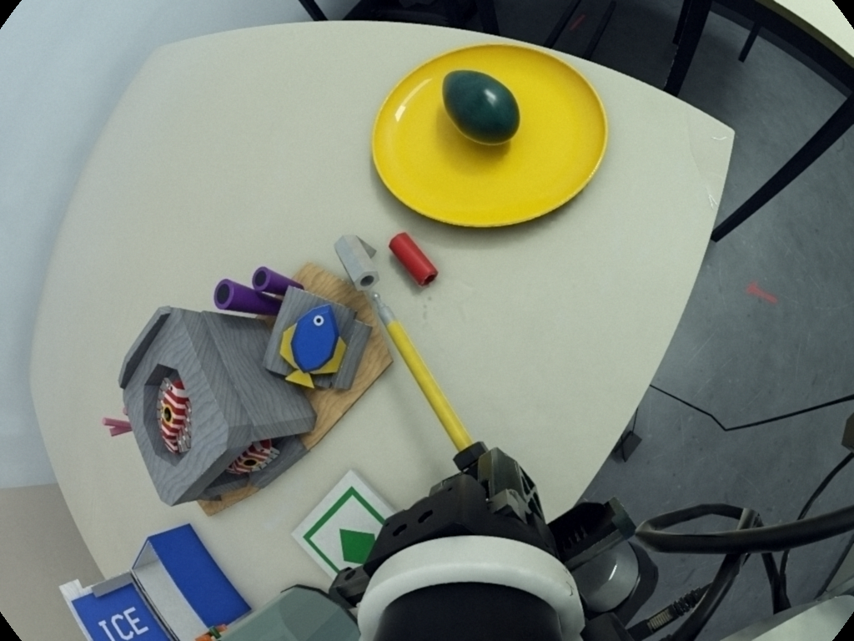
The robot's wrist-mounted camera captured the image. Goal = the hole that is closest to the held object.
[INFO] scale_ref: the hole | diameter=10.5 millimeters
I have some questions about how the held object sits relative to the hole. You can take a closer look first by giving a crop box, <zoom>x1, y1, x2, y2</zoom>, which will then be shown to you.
<zoom>320, 250, 420, 350</zoom>
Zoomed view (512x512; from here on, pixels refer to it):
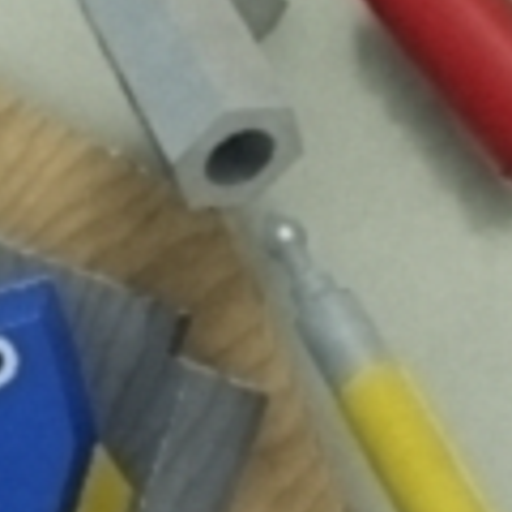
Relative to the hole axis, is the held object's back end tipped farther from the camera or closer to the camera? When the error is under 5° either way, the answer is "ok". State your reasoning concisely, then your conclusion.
If it were straight, the held object would be seen about 54° from end-on
It's seen about 54° from end-on
Its back end leans 54 - 54 = 0°
So: ok
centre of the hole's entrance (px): (239,158)
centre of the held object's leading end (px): (270,215)
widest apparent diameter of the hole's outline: 79 px
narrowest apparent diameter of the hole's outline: 48 px
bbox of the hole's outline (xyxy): [203, 128, 275, 186]
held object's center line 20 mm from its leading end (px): (335,327)
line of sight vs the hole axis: 52°
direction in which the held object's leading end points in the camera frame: [-0.49, -0.74, 0.46]
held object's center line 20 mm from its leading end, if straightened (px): (335,326)
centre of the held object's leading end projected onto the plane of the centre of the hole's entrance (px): (243,167)
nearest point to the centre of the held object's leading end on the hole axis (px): (267,206)
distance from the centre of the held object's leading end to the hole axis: 2.1 mm
